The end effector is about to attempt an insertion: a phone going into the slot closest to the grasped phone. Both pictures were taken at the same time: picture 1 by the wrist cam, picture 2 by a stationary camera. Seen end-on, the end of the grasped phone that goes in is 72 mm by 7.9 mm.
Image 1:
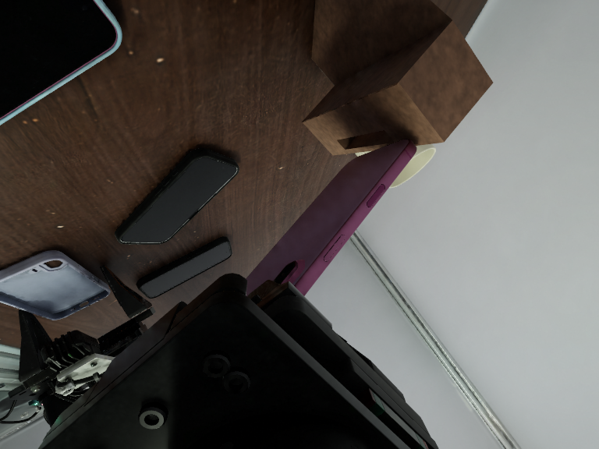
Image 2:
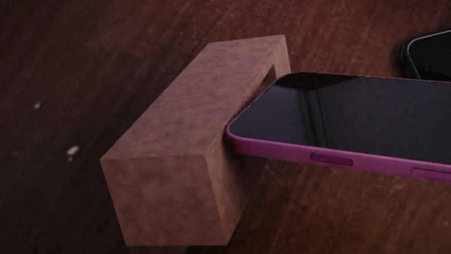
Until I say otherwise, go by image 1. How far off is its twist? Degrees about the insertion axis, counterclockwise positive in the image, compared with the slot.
+2
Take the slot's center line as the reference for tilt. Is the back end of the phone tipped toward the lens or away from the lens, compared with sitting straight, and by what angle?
Toward the lens, 14°
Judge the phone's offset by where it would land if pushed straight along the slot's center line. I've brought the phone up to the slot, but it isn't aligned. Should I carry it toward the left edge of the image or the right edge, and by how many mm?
The left edge, 17 mm
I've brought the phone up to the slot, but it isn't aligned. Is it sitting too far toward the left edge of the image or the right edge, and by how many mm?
The right edge, 17 mm
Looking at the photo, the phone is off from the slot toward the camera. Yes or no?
Yes
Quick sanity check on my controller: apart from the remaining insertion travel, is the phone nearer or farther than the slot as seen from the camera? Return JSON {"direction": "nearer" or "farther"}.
{"direction": "nearer"}
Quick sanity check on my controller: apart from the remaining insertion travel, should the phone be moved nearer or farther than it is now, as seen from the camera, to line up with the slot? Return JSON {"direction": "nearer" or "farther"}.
{"direction": "farther"}
